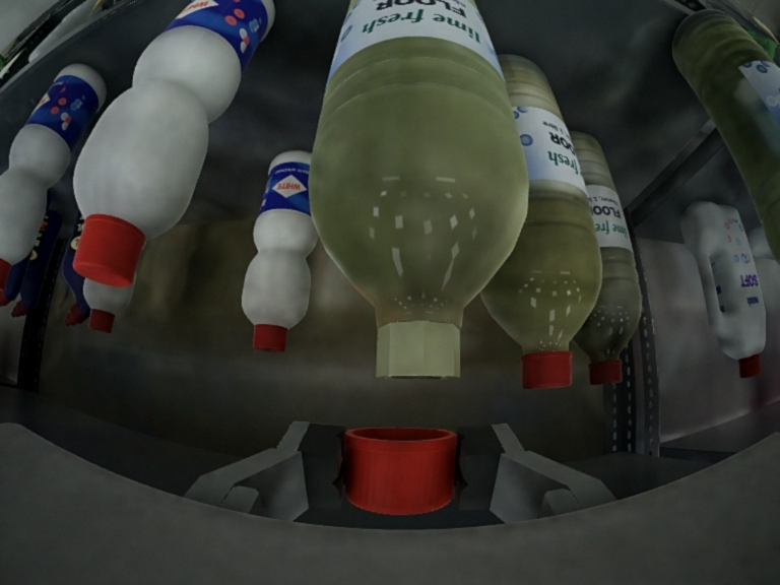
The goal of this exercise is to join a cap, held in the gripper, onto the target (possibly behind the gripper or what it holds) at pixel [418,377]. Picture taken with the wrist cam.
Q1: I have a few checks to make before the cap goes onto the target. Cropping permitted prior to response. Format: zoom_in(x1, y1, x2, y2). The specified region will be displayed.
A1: zoom_in(290, 310, 520, 540)
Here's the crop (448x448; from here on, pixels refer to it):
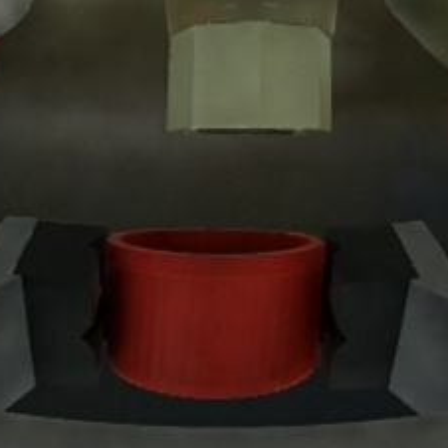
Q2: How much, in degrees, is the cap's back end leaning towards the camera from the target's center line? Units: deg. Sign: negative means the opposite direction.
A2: -1
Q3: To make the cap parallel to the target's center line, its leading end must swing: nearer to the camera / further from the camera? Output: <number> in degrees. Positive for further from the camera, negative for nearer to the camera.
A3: +1
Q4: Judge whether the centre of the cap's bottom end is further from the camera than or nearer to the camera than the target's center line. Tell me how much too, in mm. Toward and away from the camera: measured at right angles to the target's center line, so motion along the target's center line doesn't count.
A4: Can't tell exactly from this view: probably between 19 mm nearer and 4 mm further. A closer look or another angle would help.
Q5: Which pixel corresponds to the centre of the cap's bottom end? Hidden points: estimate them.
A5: (215, 240)
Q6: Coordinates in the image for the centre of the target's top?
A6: (249, 132)
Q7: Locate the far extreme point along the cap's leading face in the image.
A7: (217, 228)
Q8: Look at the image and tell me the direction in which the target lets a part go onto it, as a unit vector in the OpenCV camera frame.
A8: [0.03, -0.95, 0.30]
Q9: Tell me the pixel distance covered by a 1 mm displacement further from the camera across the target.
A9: 0.4
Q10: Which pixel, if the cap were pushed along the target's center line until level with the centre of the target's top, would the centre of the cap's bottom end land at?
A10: (217, 128)
